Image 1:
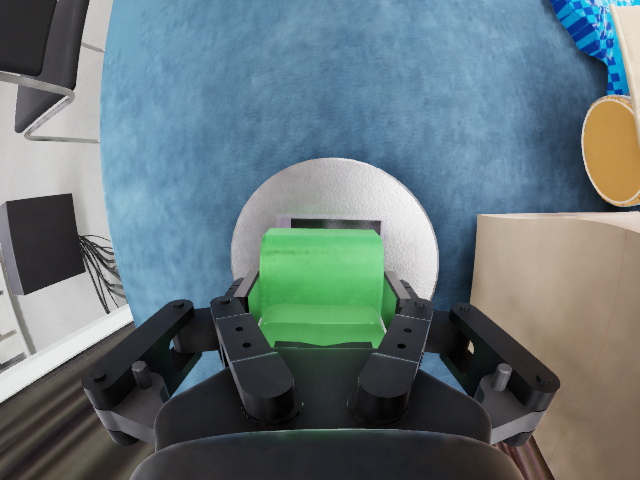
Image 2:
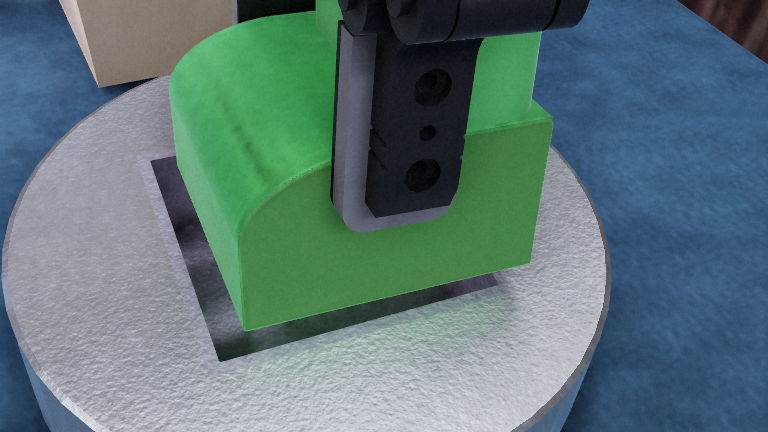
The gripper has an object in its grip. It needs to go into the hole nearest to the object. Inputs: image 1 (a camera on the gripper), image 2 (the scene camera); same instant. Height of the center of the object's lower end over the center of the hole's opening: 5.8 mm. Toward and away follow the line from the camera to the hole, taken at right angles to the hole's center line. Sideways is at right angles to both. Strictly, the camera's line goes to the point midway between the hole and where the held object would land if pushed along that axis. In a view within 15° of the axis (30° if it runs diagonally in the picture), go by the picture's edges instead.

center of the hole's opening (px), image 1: (330, 269)
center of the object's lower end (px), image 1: (320, 278)
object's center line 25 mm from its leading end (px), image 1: (321, 294)
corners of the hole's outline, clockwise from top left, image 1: (280, 218), (382, 220), (377, 317), (283, 310)
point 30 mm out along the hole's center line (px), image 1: (322, 285)
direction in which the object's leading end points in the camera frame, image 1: [0.00, -0.22, 0.98]
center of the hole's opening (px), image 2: (316, 219)
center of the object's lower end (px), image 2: (342, 212)
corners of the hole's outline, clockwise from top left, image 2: (149, 160), (388, 113), (499, 284), (219, 362)
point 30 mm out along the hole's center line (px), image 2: (320, 119)
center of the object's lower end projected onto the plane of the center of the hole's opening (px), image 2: (341, 230)
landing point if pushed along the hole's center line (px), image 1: (322, 275)
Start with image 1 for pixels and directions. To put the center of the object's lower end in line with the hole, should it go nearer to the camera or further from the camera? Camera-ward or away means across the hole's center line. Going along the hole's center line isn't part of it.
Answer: nearer
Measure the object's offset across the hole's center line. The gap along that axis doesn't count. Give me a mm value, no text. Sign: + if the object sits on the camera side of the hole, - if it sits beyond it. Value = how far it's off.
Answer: -6.0
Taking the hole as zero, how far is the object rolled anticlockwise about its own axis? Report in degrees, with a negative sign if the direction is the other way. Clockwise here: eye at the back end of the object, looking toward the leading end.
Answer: -1.1
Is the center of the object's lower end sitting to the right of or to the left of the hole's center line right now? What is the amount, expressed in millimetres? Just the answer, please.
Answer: 2.7 mm left
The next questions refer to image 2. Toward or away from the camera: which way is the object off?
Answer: Toward the camera
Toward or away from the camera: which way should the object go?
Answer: Away from the camera
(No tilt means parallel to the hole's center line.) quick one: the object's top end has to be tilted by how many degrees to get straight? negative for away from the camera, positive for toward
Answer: +9.4°
